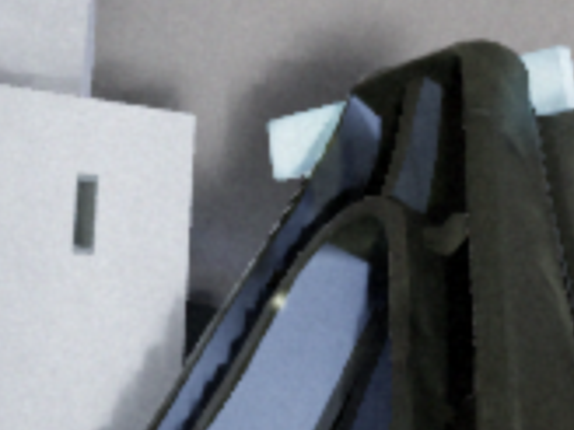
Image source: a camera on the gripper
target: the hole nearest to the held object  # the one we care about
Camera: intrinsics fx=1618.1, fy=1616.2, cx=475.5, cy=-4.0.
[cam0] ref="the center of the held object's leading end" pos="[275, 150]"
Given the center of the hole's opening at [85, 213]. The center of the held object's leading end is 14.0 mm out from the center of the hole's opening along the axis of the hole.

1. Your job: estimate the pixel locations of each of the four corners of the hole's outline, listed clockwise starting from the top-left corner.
[78, 179], [96, 181], [92, 247], [73, 246]
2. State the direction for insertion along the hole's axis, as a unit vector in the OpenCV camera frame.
[-0.78, 0.14, 0.62]
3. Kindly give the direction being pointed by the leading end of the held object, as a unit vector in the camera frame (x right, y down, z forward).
[-0.72, 0.23, 0.66]
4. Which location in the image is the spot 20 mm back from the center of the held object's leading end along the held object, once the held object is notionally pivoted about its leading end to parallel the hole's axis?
[466, 129]
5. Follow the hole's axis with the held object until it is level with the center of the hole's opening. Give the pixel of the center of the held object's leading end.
[161, 163]
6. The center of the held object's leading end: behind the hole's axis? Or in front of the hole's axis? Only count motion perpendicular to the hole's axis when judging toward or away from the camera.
behind
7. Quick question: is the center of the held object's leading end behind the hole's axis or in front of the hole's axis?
behind
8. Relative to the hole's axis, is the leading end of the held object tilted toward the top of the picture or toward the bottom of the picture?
down
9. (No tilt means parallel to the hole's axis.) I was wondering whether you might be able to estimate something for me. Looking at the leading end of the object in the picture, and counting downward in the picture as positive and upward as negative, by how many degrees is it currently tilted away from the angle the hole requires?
+5.4°
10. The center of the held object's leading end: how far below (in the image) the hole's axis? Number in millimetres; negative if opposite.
-3.6
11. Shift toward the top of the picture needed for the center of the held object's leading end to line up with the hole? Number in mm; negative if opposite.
-3.6
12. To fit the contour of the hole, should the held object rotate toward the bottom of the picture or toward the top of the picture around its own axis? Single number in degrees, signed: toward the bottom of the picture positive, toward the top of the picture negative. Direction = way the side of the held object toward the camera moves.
-4.5
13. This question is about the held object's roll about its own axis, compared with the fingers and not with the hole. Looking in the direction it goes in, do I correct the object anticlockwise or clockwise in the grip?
clockwise
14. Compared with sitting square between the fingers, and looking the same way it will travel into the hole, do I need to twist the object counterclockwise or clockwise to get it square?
clockwise
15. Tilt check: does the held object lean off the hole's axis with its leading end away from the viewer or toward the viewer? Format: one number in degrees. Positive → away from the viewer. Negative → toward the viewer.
+4.1
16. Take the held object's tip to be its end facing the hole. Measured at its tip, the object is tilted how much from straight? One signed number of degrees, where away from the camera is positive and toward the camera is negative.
+4.1°
